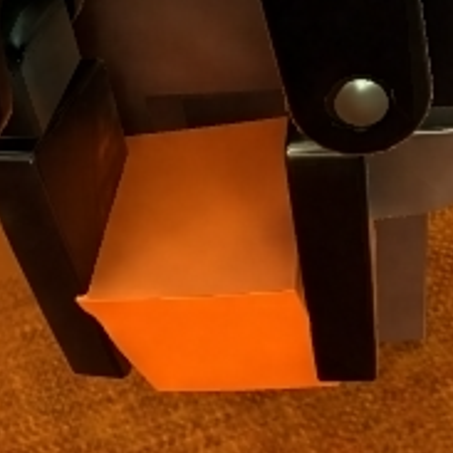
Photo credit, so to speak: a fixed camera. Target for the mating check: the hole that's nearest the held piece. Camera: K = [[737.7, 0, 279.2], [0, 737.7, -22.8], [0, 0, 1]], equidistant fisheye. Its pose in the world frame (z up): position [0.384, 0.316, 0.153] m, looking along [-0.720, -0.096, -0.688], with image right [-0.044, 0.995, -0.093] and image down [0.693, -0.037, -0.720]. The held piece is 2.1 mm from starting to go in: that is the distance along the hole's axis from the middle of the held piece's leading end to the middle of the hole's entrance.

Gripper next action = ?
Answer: Tilt the held piece's back end 2° to the left and 8° nearer to the camera, pivoting on its leading end. Twist it 7° clockwise, as seen from its back end. Shift the held piece 0.0042 m to the right. Then guide it straight in.

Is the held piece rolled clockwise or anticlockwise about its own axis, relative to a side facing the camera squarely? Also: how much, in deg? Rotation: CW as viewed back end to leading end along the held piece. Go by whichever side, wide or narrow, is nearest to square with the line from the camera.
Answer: Anticlockwise, 21°

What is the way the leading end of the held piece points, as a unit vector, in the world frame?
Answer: [-0.99, 0.00, -0.15]

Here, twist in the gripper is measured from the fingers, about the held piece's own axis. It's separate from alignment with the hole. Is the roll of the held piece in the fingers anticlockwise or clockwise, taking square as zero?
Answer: Anticlockwise

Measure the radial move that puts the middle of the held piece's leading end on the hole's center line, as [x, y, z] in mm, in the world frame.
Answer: [0.0, 4.3, 0.1]

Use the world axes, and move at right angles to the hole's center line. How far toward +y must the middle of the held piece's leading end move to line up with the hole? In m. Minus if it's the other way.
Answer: +0.0043

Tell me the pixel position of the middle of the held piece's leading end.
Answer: (235, 186)

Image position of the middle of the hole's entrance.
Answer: (267, 176)

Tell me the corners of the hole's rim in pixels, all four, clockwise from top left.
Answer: (144, 95), (367, 83), (376, 242), (186, 248)

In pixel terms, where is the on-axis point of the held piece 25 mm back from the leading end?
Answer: (216, 348)

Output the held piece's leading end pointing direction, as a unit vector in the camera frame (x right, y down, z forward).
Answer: [0.05, -0.57, 0.82]

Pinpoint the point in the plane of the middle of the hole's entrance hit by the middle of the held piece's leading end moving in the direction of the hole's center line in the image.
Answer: (237, 176)
